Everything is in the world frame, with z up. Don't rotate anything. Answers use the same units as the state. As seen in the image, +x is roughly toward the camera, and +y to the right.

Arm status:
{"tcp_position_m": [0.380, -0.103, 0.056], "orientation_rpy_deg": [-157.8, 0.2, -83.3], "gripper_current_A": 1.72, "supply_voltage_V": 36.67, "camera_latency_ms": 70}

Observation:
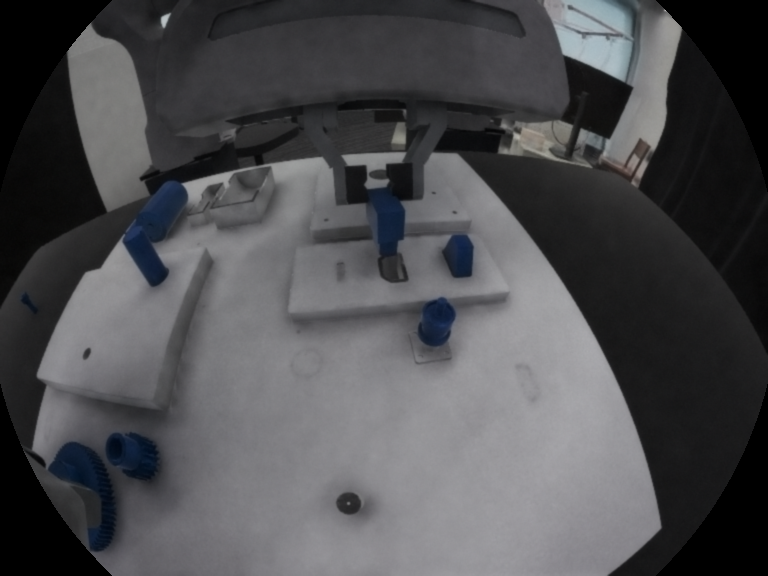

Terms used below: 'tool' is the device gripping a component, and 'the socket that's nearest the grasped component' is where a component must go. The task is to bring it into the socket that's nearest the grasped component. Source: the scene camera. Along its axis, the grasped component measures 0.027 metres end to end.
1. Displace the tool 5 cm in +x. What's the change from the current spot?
[0.050, 0.000, 0.000]
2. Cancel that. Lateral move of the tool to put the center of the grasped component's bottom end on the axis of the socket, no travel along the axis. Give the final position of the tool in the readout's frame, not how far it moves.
[0.380, -0.098, 0.056]
